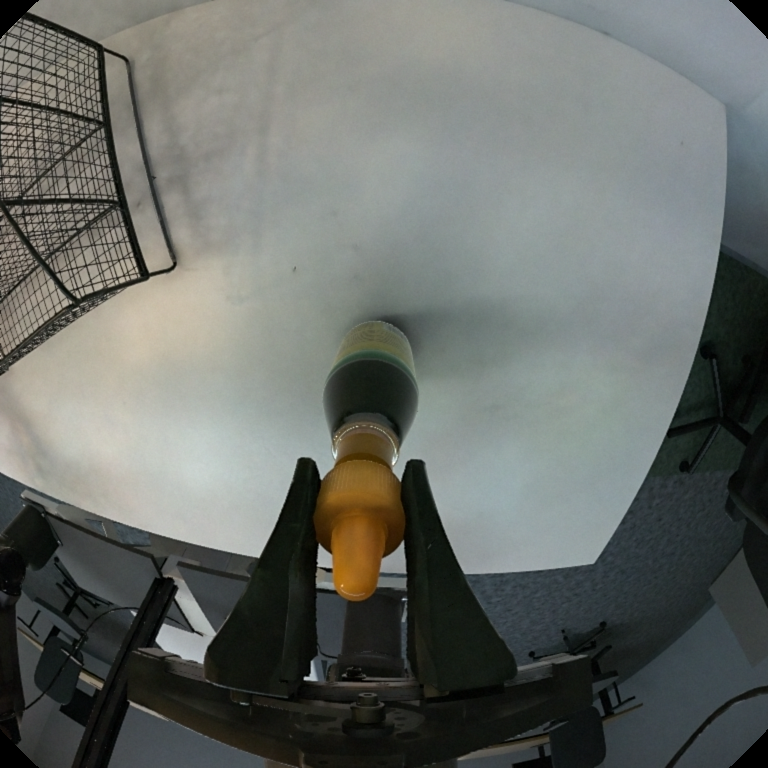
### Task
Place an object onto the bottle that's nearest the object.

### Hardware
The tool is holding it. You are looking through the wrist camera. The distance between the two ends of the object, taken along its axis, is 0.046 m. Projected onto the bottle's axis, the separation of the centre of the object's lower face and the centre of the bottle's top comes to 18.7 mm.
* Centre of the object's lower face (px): (361, 497)
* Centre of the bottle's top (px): (362, 477)
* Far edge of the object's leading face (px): (358, 530)
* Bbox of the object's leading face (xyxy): [318, 459, 404, 530]
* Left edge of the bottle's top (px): (331, 473)
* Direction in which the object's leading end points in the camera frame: [-0.02, -0.26, 0.97]
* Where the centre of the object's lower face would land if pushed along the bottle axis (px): (364, 465)
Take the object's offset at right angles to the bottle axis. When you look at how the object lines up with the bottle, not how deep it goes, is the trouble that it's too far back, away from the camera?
No
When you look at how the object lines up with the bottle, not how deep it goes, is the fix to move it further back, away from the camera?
Yes
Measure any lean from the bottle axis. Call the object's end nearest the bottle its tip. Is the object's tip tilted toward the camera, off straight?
No.
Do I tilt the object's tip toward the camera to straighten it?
Yes.
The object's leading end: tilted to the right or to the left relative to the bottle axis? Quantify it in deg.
1° left
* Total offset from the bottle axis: 6.1 mm
